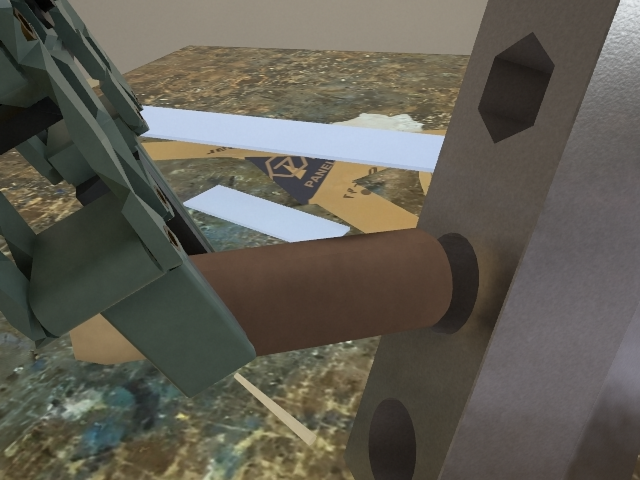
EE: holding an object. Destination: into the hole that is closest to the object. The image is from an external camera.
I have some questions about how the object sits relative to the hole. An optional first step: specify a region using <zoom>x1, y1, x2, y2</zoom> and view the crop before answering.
<zoom>210, 90, 560, 440</zoom>
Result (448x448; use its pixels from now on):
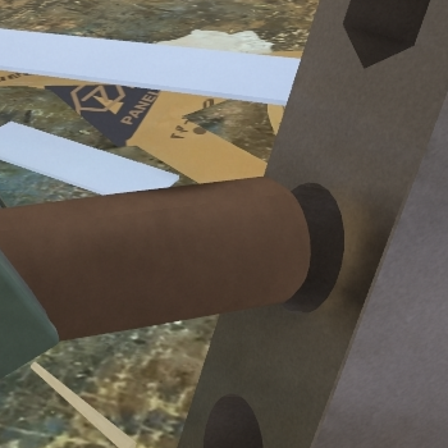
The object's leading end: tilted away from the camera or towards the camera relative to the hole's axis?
Towards
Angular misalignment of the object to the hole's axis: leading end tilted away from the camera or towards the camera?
Towards
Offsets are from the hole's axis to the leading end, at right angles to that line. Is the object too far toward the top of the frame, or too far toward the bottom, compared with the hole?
Too far toward the top
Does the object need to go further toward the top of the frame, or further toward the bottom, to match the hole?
Further toward the bottom
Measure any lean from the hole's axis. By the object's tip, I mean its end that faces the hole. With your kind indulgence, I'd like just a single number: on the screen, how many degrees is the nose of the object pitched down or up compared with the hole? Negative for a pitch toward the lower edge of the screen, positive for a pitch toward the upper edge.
+14°
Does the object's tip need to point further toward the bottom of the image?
Yes
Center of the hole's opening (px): (302, 247)
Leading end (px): (281, 237)
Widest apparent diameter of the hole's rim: 133 px
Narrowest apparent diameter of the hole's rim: 77 px
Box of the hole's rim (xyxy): [266, 182, 344, 314]
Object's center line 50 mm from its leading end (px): (109, 263)
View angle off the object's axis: 61°
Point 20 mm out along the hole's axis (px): (240, 239)
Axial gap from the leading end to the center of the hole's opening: 7.1 mm
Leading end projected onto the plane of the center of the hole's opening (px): (302, 240)
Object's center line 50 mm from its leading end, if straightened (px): (113, 215)
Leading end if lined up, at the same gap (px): (281, 245)
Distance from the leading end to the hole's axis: 2.0 mm
